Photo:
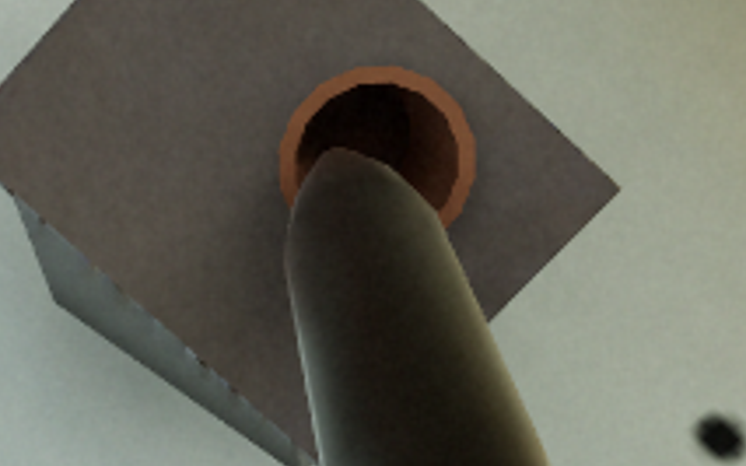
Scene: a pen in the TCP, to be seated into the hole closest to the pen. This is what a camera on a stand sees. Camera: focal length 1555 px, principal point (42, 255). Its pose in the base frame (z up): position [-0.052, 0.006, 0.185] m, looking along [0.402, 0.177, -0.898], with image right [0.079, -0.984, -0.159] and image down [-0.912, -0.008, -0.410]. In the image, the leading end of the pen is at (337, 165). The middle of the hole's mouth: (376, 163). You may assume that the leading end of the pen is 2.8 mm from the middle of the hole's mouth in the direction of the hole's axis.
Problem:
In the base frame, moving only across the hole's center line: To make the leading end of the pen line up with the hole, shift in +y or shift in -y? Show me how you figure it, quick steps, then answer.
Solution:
Move right ≈ 3.6 mm, along [0.05, -0.99, -0.12]
Move down in the image ≈ 0.2 mm, along [-0.82, 0.03, -0.57]
y: 3.6 × -0.99 + 0.2 × 0.03 = -3.6 mm
=> -y
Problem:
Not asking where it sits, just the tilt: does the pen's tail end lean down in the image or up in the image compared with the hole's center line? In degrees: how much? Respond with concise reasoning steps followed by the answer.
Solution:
Leading end at (337, 165)
30 mm back along its center line: (391, 329)
If it were straight, that would be at (405, 232)
The difference has a component of 99.9 px down in the image
At about 15.95 px/mm, that's 99.9 / 15.95 = 6.3 mm
Its tail end leans asin(6.3 / 30) = 12° that way, so its leading end points up in the image
=> Down, 12 degrees
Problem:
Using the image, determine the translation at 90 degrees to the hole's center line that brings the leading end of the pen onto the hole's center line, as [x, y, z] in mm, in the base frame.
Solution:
[0.0, -3.5, -0.5]
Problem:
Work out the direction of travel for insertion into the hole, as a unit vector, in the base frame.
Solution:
[0.57, 0.13, -0.81]
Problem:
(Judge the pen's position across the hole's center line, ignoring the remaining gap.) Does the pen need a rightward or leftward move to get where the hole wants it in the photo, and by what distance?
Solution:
Rightward, 3.6 mm
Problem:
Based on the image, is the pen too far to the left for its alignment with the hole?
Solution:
Yes
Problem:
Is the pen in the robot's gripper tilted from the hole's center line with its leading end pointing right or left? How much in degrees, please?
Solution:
Right, 1 degree
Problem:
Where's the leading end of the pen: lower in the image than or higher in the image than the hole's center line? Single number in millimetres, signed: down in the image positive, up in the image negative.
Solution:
-0.2
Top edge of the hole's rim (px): (380, 81)
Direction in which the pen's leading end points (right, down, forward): [0.06, -0.39, 0.92]
